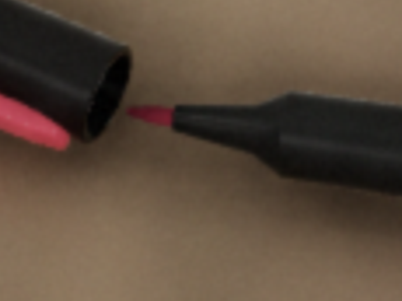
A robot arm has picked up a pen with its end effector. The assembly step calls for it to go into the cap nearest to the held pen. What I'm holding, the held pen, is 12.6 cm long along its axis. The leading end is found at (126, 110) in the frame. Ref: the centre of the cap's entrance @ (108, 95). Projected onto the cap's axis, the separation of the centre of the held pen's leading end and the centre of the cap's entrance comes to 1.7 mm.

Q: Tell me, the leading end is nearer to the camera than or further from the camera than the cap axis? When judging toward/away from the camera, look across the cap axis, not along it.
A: Further
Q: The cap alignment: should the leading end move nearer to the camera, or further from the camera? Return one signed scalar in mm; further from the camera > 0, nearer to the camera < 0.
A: -2.0
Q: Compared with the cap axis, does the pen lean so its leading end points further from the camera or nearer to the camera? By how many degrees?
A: 0 degrees
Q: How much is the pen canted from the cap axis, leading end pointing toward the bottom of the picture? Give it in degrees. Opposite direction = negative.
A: +16
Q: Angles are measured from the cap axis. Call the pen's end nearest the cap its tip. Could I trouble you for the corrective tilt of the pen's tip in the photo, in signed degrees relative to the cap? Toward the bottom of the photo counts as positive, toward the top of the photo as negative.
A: -16°
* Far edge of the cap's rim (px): (119, 100)
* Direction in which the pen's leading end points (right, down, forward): [-0.93, -0.08, 0.36]
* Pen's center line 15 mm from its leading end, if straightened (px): (266, 174)
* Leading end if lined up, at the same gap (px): (123, 102)
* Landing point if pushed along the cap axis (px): (111, 103)
